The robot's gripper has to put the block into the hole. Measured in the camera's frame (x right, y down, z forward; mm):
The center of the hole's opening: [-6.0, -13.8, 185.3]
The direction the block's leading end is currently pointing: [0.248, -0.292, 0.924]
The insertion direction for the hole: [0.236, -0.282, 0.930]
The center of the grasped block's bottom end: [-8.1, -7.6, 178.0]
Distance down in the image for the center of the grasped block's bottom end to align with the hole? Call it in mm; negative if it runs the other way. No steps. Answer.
-3.9
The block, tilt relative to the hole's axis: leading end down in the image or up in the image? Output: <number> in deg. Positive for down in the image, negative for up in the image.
-0.7
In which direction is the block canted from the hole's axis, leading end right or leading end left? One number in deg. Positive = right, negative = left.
0.7
